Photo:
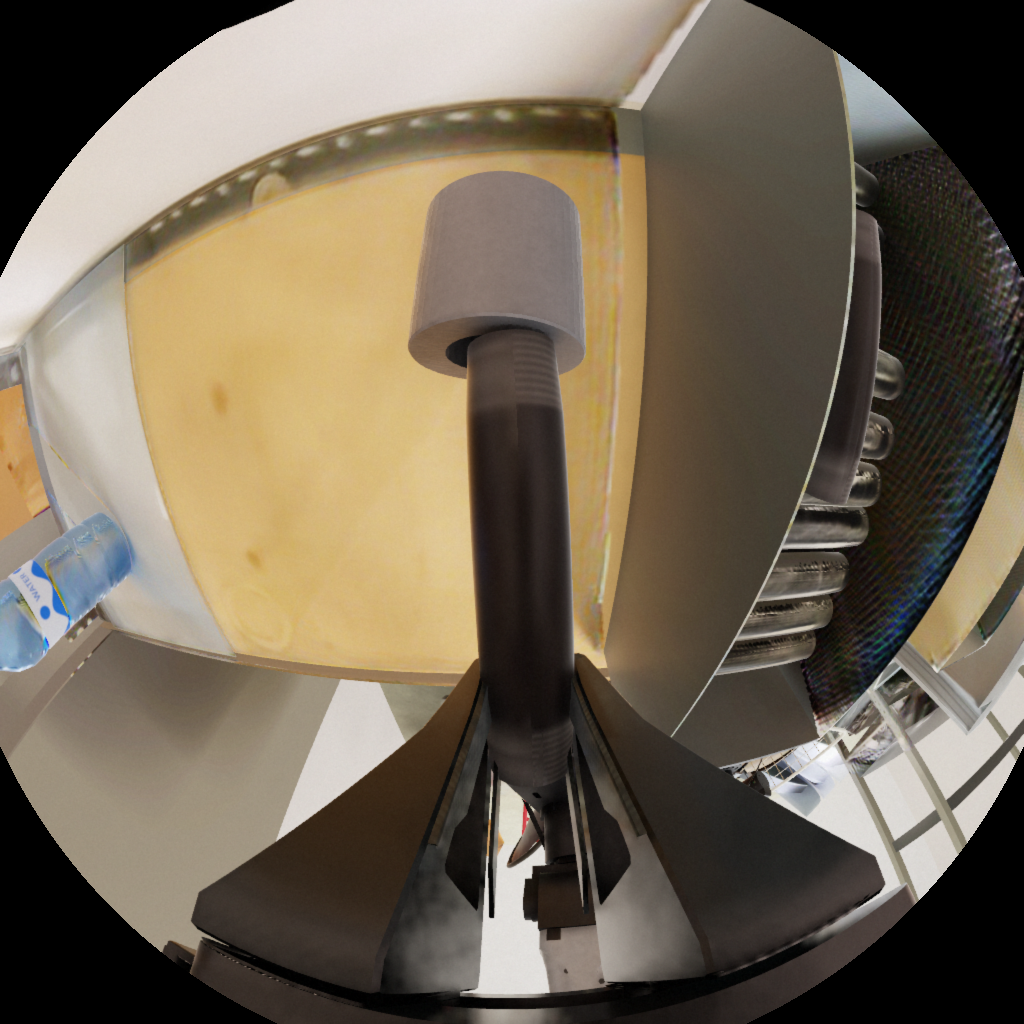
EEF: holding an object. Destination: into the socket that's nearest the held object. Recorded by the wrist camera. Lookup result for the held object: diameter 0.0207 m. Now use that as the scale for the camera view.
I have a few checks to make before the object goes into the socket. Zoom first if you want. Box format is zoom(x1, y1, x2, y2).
zoom(310, 150, 820, 660)
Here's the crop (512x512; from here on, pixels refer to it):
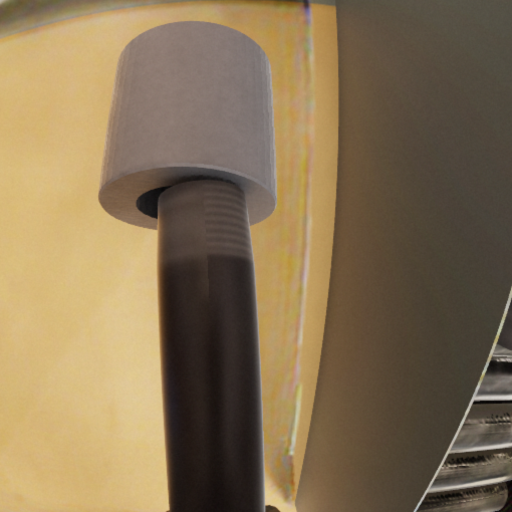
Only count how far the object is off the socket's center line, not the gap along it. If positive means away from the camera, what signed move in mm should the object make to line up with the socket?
+8.4 mm
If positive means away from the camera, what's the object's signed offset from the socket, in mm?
-8.4 mm
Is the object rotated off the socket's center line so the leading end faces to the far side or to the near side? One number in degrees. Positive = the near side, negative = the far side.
-1.7
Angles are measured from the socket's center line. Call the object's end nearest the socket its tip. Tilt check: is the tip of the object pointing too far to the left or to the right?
left
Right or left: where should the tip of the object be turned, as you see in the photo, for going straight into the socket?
right
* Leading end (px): (201, 199)
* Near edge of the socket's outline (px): (187, 184)
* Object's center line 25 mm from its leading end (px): (207, 309)
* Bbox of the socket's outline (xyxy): [135, 185, 238, 223]
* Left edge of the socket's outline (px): (135, 205)
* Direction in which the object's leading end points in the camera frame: [-0.05, -1.00, 0.01]
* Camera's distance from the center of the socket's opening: 9.7 cm
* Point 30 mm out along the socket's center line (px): (183, 328)
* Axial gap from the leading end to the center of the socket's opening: 1.6 mm
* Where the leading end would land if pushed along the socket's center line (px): (202, 193)
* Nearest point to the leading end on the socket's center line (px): (187, 212)
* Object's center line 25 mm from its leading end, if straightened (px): (198, 310)
